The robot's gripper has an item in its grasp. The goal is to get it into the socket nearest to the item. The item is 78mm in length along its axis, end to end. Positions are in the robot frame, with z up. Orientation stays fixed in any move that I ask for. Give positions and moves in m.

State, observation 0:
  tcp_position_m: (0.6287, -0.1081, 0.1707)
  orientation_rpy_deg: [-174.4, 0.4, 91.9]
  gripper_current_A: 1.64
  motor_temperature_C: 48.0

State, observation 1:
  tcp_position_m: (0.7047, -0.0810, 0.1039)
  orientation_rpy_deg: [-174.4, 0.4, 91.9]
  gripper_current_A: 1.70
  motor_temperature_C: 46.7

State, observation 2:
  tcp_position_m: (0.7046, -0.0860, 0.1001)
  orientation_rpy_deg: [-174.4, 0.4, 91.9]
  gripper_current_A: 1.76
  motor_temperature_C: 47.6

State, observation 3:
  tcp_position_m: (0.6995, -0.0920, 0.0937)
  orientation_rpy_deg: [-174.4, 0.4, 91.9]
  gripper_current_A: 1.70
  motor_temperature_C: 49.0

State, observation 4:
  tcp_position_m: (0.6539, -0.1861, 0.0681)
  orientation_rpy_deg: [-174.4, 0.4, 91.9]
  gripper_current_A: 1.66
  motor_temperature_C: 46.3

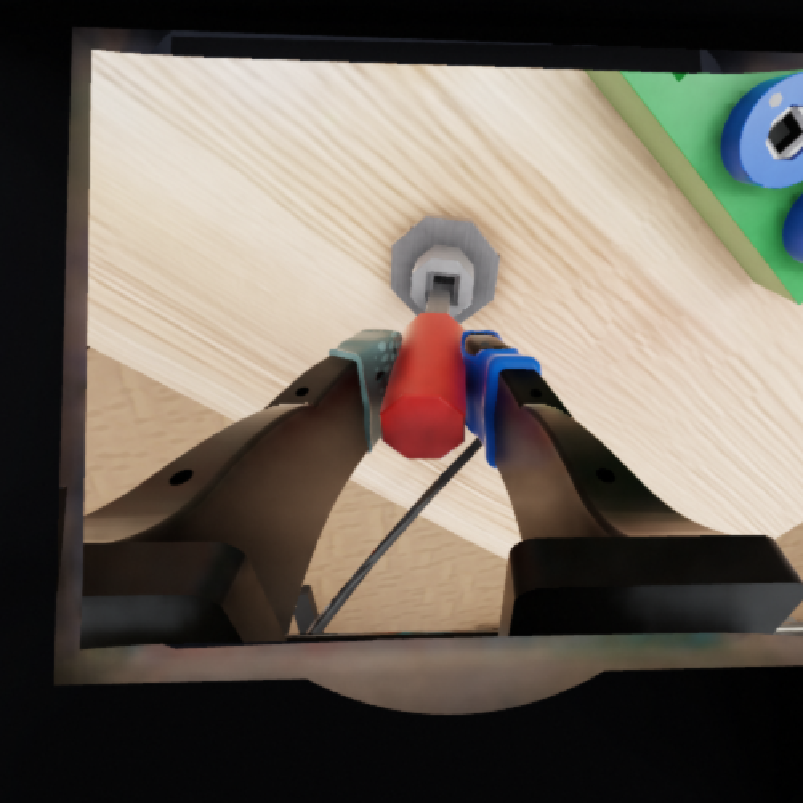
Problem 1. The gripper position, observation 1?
(0.7047, -0.0810, 0.1039)
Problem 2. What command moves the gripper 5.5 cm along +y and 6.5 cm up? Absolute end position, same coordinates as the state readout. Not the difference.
(0.6539, -0.1311, 0.1331)
